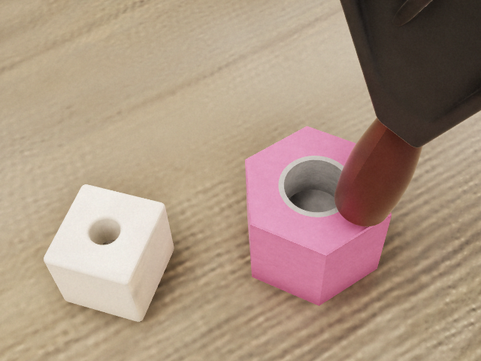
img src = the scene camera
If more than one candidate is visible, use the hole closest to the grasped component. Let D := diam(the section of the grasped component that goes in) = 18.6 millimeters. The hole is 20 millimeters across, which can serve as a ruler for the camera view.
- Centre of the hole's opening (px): (316, 185)
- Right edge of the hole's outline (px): (348, 190)
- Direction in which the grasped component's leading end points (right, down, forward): [-0.11, 0.51, 0.85]
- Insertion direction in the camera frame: [0.03, 0.58, 0.81]
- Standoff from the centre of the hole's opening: 1.5 mm
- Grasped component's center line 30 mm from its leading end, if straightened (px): (374, 139)
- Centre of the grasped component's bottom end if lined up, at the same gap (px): (316, 182)
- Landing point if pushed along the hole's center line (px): (361, 205)
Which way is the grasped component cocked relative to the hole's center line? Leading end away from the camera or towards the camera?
Away
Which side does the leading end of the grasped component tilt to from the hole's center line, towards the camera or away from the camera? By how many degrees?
Away, 3.0 degrees
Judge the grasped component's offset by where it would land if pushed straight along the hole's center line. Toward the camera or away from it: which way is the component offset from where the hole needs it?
Toward
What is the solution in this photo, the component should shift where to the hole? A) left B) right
A
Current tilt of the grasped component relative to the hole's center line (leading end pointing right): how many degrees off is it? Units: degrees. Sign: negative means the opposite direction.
-9.1
